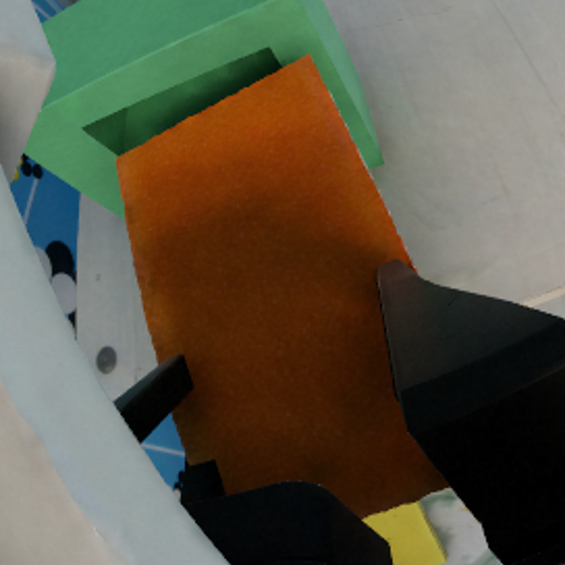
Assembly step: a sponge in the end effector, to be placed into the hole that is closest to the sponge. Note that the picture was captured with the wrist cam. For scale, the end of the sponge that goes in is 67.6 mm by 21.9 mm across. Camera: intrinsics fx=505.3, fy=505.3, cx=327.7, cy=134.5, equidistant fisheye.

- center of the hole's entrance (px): (185, 110)
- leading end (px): (221, 123)
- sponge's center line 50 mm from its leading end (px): (272, 275)
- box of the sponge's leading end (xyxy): [114, 52, 330, 181]
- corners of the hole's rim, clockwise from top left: (80, 128), (268, 45), (298, 92), (122, 161)
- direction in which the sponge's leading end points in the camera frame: [-0.36, -0.80, 0.49]
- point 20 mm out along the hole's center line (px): (186, 163)
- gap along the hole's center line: 7.2 mm
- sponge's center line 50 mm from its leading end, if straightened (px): (235, 279)
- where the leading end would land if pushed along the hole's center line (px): (220, 105)

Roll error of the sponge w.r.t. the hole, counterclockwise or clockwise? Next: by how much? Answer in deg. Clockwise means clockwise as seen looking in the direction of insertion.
clockwise, 0.6°

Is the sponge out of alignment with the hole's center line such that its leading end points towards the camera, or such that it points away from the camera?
towards

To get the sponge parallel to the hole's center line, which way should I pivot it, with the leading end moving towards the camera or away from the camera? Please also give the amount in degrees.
away, 2.3°

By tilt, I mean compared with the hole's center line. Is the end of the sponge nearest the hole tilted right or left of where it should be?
left

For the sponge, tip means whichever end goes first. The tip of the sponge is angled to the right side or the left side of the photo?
It is angled to the left side.

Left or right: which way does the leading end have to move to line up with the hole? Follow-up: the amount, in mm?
left, 11.2 mm
